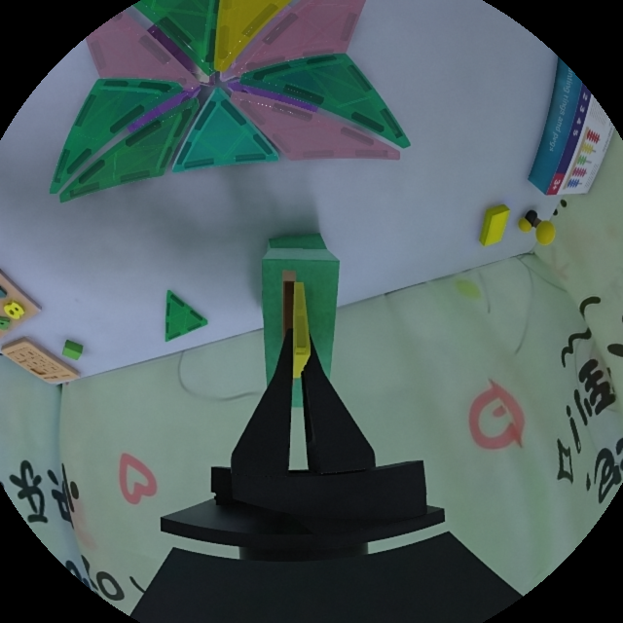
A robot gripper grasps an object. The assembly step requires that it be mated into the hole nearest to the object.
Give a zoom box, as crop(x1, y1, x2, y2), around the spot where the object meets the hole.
crop(150, 190, 430, 470)
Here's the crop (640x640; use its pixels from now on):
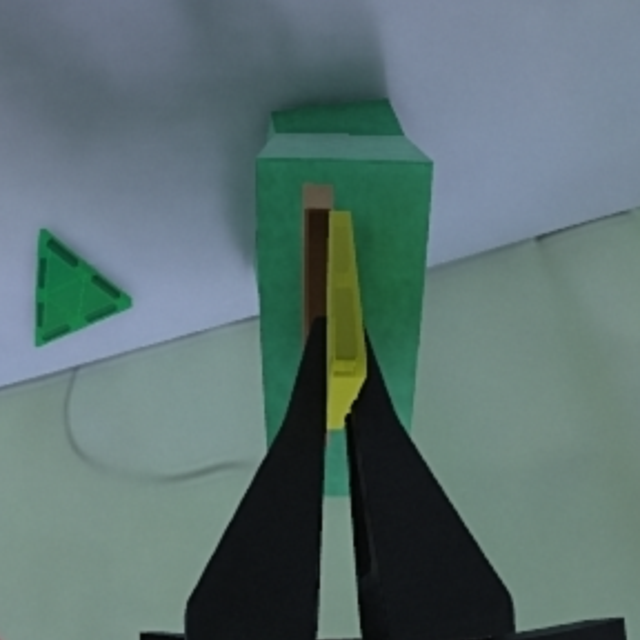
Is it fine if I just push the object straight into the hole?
No. Swing the object's back end 4° towards the camera, pivoting on its leading end. Shift the object 5.7 mm left and 2.0 mm away from the camera. Then guide it straight in.
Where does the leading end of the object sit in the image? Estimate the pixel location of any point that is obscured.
(336, 328)
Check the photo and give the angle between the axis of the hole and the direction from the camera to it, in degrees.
27°
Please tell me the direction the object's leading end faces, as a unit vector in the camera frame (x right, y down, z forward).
[-0.06, -0.42, 0.90]
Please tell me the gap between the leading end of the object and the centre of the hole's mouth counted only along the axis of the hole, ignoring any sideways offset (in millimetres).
3.1 mm
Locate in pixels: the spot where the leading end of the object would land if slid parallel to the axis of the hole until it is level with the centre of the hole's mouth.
(336, 323)
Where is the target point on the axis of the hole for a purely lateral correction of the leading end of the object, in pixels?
(316, 334)
